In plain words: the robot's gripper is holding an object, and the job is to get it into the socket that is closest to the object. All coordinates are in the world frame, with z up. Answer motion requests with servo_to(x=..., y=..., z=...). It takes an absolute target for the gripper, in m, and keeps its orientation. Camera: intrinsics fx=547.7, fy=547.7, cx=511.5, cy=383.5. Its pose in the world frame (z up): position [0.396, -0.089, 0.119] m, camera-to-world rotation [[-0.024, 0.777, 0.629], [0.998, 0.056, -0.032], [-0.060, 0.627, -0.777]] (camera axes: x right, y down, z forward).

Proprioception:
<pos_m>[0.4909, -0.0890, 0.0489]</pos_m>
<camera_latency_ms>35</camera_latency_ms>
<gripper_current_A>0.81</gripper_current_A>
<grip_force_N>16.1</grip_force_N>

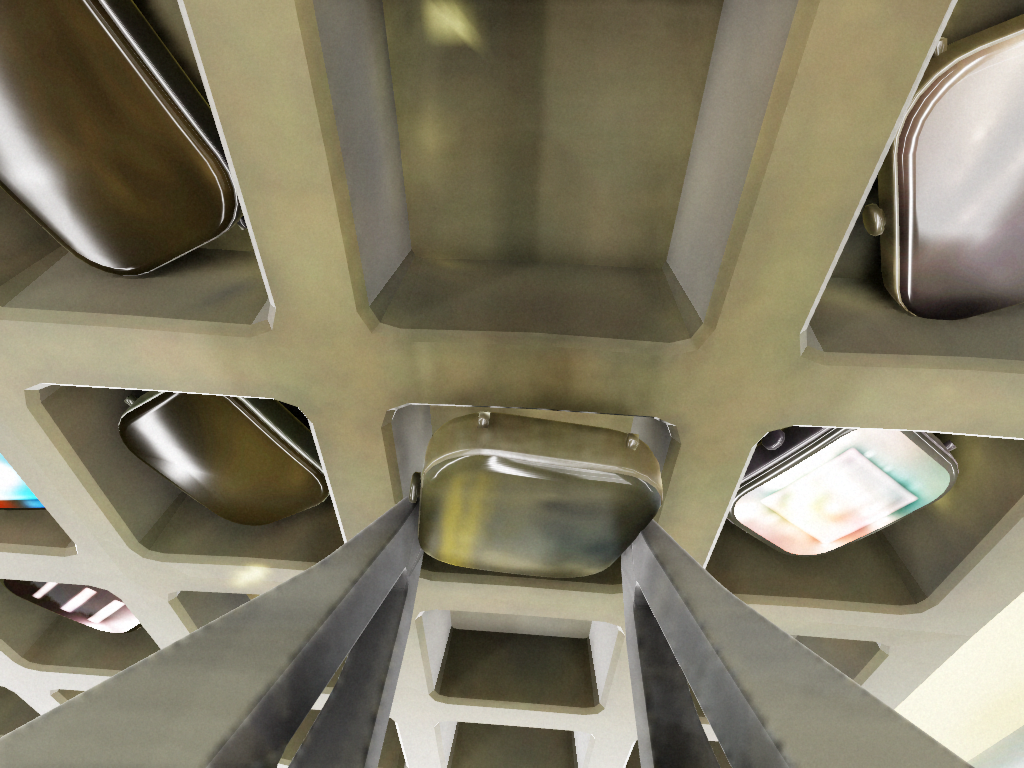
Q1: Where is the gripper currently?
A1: [0.4909, -0.0890, 0.0489]
